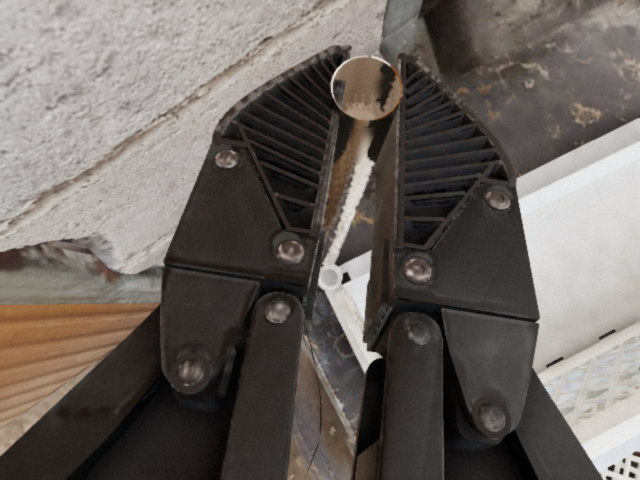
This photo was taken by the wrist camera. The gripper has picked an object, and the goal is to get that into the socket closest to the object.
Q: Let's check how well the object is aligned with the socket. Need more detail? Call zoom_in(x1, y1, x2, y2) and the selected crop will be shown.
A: zoom_in(270, 180, 370, 280)
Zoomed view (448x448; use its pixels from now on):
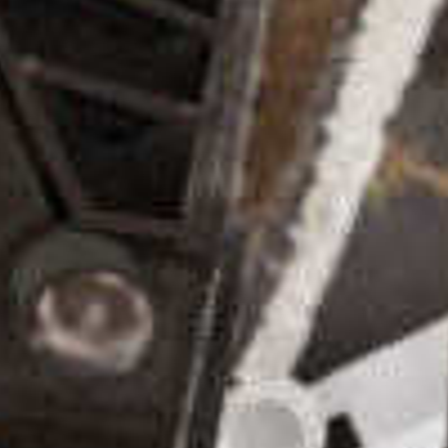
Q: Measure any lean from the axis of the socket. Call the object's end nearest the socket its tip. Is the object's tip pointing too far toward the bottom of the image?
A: Yes
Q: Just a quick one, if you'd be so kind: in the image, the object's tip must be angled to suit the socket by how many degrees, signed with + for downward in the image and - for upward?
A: -2°
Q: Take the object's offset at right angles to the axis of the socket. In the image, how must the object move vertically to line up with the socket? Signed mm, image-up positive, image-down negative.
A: -14 mm
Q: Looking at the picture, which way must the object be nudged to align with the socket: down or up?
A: Down
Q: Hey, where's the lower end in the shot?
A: (257, 338)
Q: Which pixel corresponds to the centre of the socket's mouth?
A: (269, 430)
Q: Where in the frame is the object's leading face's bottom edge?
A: (257, 384)
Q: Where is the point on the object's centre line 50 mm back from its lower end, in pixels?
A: (270, 284)
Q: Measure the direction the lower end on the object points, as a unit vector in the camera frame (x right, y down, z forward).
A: [-0.02, 0.19, 0.98]
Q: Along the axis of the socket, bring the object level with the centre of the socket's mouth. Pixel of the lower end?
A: (252, 355)
